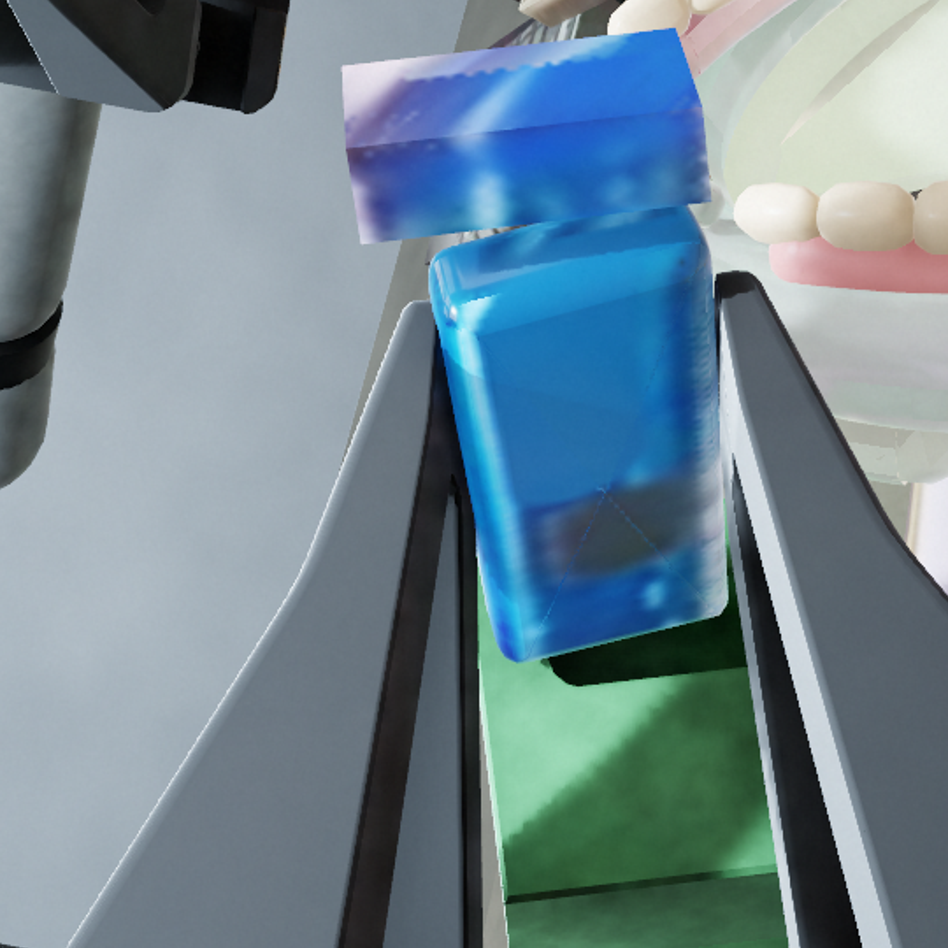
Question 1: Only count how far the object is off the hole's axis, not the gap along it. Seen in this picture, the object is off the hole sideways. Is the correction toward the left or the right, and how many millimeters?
Toward the right, 6.9 mm
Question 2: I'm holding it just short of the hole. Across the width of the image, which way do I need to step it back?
To the right.
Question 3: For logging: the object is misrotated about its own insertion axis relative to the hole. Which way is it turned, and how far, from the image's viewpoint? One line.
counterclockwise 7 degrees
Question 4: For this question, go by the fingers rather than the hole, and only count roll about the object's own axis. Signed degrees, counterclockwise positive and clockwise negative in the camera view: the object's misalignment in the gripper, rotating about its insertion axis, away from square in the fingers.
13°
